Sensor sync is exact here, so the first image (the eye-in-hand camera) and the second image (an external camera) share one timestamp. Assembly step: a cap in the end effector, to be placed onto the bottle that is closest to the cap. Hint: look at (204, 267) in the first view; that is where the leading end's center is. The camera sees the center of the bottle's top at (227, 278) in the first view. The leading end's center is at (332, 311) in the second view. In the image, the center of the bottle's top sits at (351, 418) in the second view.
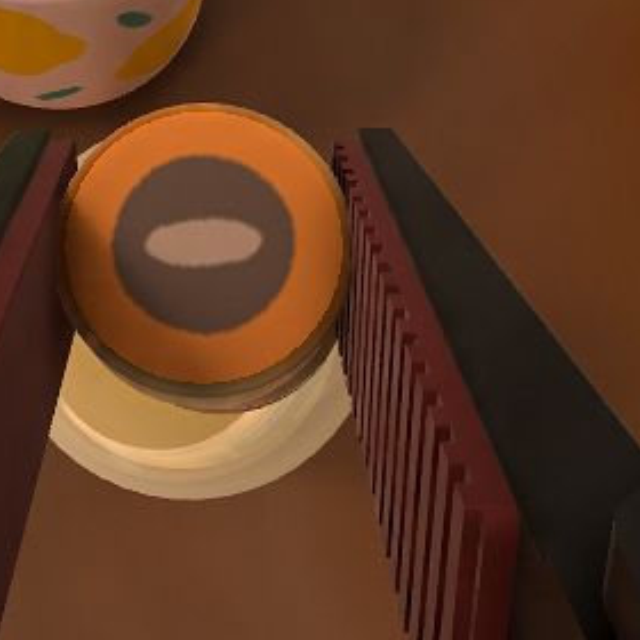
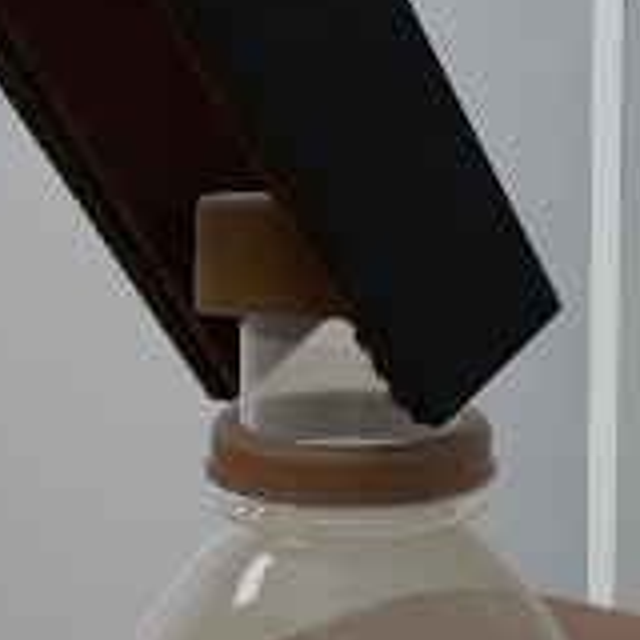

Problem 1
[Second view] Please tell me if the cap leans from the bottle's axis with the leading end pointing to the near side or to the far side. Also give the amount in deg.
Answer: near side, 8 degrees

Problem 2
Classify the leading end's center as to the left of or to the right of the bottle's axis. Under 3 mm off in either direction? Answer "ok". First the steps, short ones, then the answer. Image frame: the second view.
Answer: Leading end at (332, 311), bottle at (351, 418)
Gap along the axis ≈ 12.3 mm
Pushed straight on, it lands at (331, 412)
Its miss has a component of 19.8 px left
Scale that way ≈ 8.41 px/mm
Offset = 19.8 / 8.41 = 2.4 mm
=> ok

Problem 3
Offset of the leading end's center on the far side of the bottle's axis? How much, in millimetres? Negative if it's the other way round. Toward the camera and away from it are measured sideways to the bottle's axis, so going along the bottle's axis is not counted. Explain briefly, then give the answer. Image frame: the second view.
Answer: Leading end at (332, 311), bottle at (351, 418)
Gap along the axis ≈ 12.3 mm
Pushed straight on, it lands at (331, 412)
Its miss has a component of 6.6 px to the far side
Scale that way ≈ 1.92 px/mm
Offset = 6.6 / 1.92 = 3.4 mm
=> 3.4

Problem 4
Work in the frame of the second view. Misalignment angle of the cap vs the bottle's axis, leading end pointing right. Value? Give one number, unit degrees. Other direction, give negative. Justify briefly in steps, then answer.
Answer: Leading end at (332, 311)
10 mm back along its center line: (332, 227)
If it were straight, that would be at (332, 228)
The difference has a component of 0.3 px right
At about 8.47 px/mm, that's 0.3 / 8.47 = 0.0 mm
Its rear end leans asin(0.0 / 10) = 0° that way
=> 0

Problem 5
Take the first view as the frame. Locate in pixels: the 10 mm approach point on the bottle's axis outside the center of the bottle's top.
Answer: (237, 270)

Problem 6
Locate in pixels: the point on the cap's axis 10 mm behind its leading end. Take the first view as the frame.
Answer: (203, 249)

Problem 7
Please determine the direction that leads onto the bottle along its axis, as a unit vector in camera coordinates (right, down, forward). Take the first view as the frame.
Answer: [-0.10, 0.18, 0.98]

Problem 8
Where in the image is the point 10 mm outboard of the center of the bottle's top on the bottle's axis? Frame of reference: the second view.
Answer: (351, 336)

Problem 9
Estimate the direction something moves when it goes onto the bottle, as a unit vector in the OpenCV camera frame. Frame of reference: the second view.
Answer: [-0.02, 0.98, 0.21]

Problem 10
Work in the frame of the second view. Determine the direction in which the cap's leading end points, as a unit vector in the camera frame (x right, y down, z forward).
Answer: [-0.01, 1.00, 0.07]

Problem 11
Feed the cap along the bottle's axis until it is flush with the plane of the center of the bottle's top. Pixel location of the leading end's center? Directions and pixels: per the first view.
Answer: (195, 276)

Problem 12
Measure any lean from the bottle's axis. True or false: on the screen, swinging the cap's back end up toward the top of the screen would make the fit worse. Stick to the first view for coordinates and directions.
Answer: True
